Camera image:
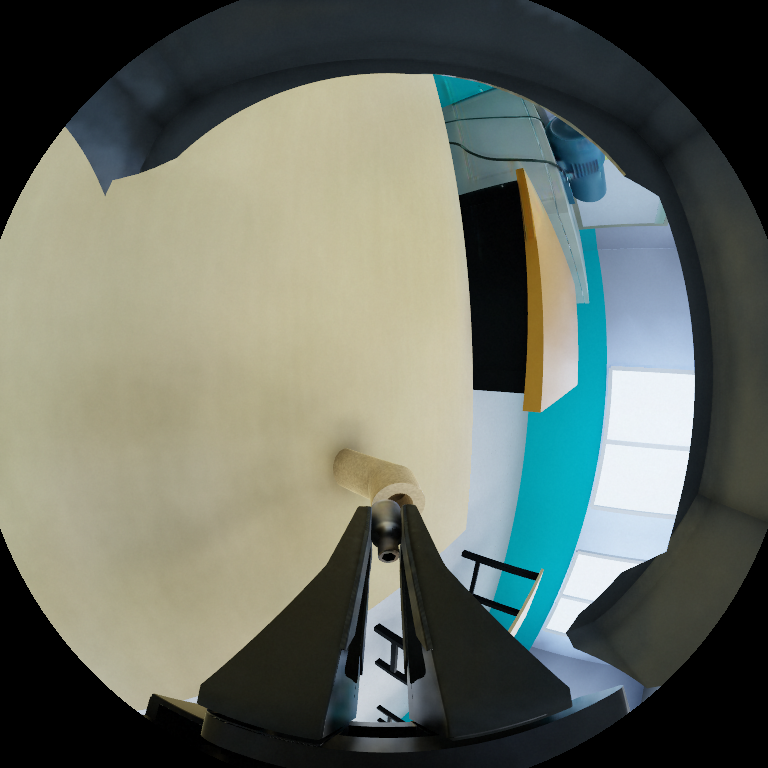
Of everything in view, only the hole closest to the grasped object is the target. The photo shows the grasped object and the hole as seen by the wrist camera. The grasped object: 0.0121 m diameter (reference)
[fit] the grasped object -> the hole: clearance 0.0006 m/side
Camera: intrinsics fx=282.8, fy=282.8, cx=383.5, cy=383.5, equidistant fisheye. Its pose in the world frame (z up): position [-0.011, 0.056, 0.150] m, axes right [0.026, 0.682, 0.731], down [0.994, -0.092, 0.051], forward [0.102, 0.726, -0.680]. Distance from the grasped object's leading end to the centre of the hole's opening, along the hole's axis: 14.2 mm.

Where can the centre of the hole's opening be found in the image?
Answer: [398, 505]

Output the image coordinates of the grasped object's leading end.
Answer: [384, 510]

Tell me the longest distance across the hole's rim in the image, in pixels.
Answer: 30

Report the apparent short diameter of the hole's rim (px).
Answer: 24

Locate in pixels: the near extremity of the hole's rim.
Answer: [395, 493]

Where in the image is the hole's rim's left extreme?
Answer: [383, 509]

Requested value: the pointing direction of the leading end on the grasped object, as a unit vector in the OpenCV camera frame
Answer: [-0.05, -0.28, 0.96]

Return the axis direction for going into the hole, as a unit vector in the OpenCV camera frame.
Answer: [-0.12, -0.17, 0.98]

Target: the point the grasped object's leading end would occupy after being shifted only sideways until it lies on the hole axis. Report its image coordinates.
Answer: [404, 525]

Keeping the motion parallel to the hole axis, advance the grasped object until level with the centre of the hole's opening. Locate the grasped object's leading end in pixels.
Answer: [380, 491]

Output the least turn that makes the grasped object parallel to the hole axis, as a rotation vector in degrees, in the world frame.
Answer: [-4, -5, -4]

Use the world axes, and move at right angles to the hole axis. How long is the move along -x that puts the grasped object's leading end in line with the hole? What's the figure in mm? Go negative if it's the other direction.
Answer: -8

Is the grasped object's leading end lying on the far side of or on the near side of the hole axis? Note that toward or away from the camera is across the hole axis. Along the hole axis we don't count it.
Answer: Near side

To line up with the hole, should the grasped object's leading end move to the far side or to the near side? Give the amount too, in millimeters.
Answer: 10 mm to the far side

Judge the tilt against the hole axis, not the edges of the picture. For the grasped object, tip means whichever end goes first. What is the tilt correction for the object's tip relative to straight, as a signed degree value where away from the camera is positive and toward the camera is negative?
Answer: +6°

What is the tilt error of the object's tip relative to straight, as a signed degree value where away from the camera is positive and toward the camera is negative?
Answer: -6°

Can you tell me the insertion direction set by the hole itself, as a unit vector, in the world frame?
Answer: [-0.07, 0.64, -0.76]

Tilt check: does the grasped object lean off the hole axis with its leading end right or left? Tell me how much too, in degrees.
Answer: 5° right

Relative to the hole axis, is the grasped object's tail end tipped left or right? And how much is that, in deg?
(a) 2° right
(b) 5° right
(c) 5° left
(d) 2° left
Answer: c

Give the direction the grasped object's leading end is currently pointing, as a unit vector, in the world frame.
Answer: [-0.19, 0.68, -0.70]

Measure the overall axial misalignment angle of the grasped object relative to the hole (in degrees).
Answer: 8
